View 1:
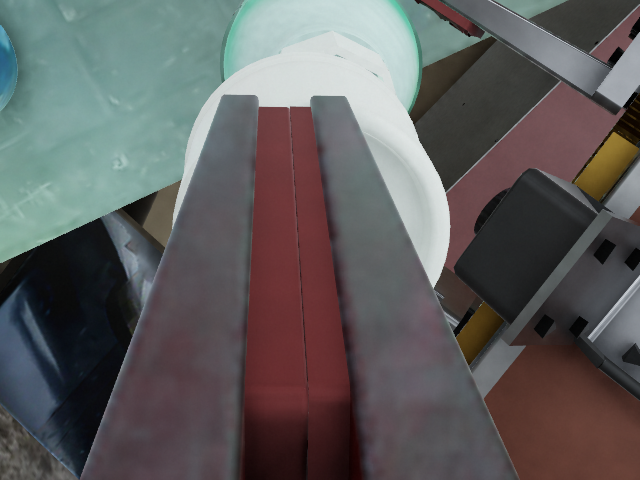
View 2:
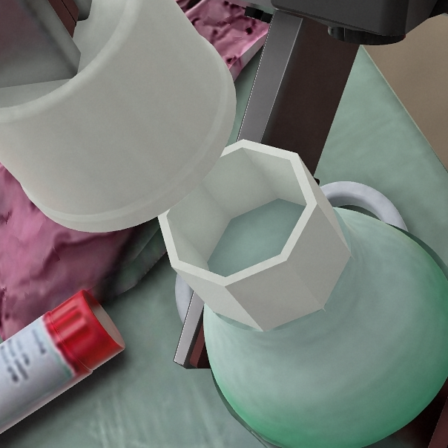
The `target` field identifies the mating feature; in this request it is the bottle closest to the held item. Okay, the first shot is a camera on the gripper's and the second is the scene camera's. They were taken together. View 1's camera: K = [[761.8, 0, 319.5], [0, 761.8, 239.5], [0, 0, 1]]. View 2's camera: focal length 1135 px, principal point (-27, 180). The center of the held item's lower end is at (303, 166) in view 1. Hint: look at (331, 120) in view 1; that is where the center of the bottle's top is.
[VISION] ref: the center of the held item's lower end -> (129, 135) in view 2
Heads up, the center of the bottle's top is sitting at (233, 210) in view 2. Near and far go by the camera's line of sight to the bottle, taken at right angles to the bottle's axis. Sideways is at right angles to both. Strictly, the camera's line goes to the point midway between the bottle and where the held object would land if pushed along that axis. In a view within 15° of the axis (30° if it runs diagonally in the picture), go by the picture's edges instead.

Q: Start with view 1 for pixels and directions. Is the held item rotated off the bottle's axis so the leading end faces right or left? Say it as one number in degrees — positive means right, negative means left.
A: -1
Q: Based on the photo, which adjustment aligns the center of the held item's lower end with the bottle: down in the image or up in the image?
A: Down
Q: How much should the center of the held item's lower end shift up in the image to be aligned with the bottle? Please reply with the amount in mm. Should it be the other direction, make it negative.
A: -1.9
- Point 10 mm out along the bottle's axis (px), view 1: (335, 135)
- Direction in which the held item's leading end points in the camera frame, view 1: [-0.06, -0.38, 0.92]
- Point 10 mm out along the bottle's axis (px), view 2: (208, 178)
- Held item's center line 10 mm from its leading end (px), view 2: (94, 93)
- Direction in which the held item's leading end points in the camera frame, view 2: [0.54, 0.51, 0.67]
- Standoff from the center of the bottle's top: 31.8 mm
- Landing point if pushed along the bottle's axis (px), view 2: (220, 243)
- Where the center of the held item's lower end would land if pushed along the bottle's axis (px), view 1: (300, 110)
